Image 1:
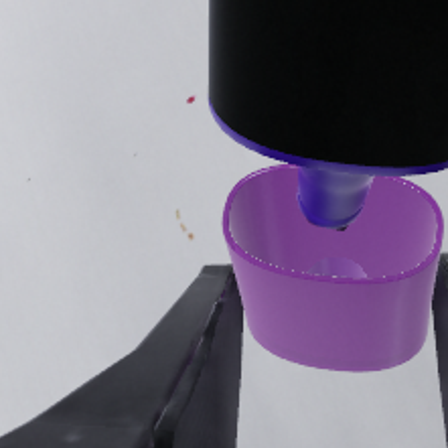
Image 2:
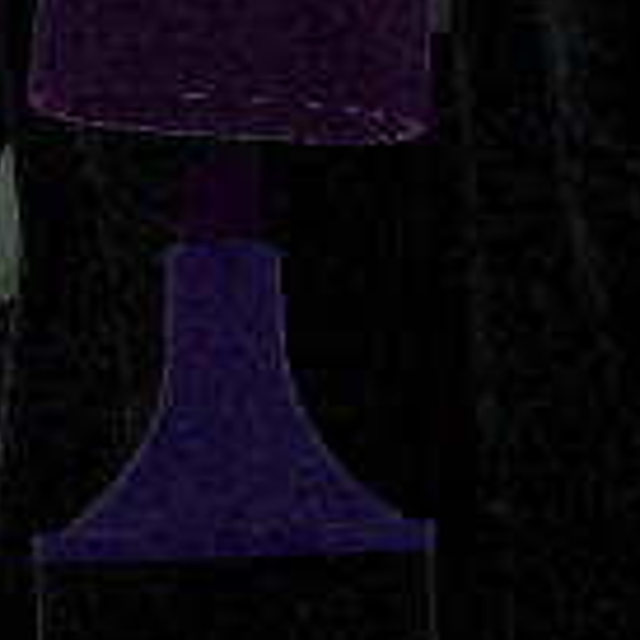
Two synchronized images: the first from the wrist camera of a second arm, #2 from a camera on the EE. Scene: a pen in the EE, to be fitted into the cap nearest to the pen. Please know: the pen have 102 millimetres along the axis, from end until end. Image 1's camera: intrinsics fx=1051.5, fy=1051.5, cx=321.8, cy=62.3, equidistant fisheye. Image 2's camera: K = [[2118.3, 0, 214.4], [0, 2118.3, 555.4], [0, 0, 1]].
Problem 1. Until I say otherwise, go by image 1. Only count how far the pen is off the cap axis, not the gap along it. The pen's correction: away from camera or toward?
Away from the camera.
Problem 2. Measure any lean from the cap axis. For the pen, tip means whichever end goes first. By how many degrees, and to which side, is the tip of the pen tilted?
7° to the left
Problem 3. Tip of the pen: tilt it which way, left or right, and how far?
7° to the right
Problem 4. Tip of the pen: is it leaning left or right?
Left.
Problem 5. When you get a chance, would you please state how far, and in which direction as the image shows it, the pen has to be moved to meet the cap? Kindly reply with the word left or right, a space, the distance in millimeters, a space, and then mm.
right 0.7 mm
